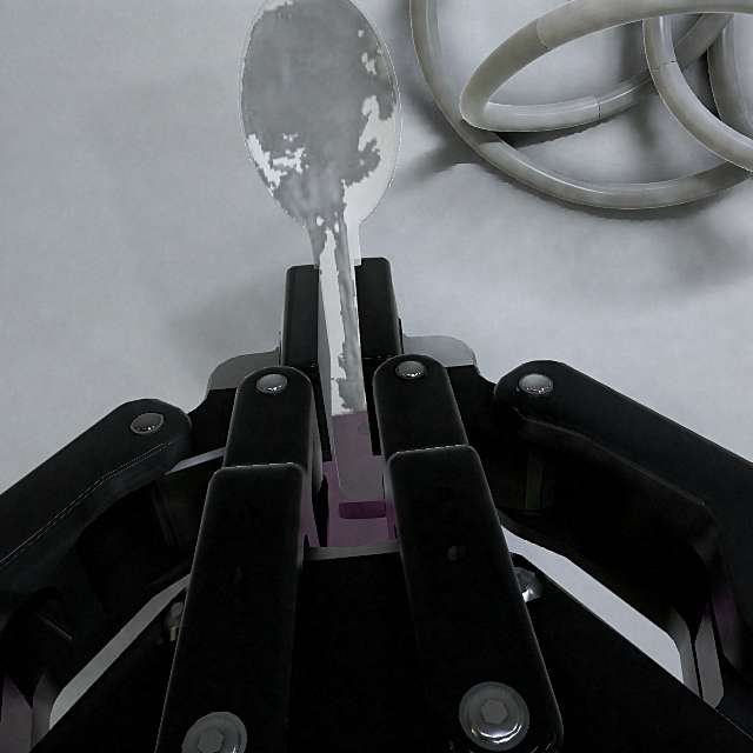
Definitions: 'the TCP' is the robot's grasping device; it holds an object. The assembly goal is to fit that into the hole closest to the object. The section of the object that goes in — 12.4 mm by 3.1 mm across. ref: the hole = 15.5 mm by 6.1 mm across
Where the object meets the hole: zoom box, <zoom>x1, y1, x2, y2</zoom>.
<zoom>200, 330, 440, 570</zoom>
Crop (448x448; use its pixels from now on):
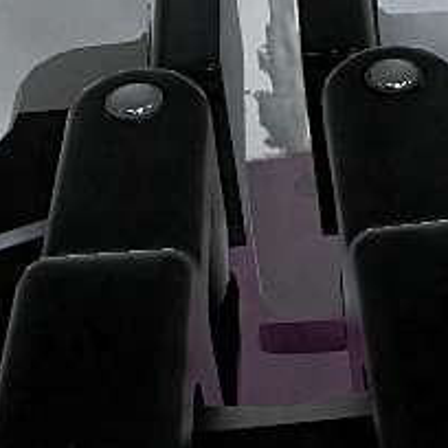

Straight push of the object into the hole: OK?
No. Move the object 2 mm farther from the camera. Then push it straight in.
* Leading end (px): (309, 314)
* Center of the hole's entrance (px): (312, 337)
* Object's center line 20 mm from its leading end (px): (297, 209)
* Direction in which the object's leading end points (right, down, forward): [0.07, 0.78, 0.62]
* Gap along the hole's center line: 7 mm
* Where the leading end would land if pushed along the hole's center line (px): (313, 348)
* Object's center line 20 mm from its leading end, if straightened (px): (296, 207)
